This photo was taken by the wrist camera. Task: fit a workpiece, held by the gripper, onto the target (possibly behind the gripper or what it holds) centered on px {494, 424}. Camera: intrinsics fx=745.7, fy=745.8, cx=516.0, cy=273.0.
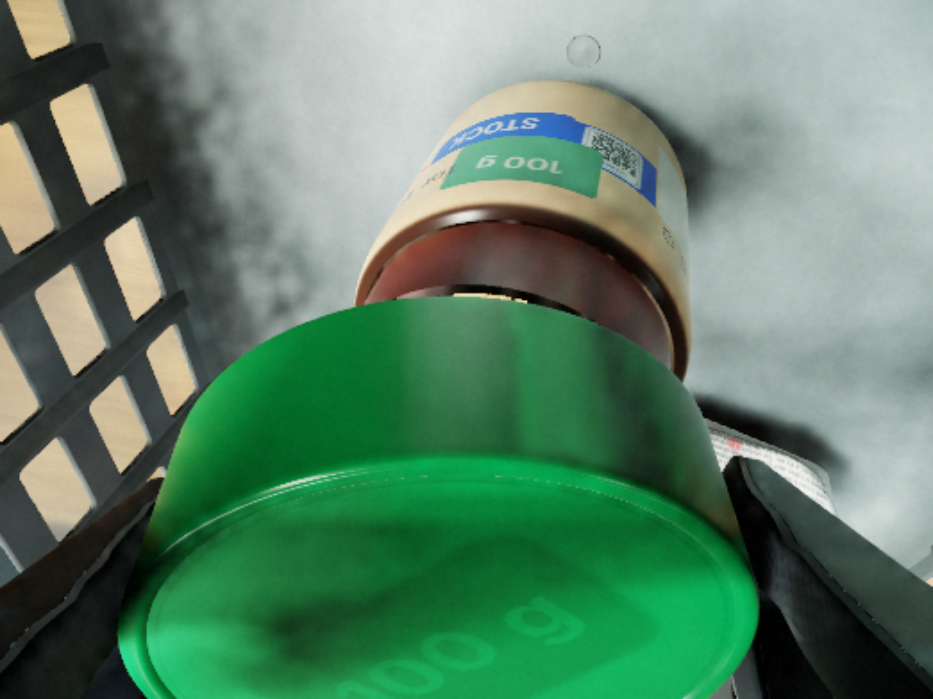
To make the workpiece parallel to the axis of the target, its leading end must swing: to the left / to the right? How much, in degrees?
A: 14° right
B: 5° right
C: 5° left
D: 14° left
A
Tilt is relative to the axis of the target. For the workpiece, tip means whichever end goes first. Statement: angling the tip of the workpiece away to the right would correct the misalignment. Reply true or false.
true
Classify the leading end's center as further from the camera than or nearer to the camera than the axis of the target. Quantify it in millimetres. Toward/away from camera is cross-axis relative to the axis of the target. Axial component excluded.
Nearer, 16.0 mm
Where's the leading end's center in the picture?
(451, 499)
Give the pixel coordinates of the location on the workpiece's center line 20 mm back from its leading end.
(450, 657)
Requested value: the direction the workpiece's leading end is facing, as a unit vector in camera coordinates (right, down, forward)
[-0.07, -0.60, 0.80]
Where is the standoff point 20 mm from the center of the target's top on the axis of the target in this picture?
(468, 521)
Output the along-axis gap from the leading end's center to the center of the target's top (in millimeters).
29.0 mm
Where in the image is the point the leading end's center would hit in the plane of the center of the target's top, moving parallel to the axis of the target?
(496, 352)
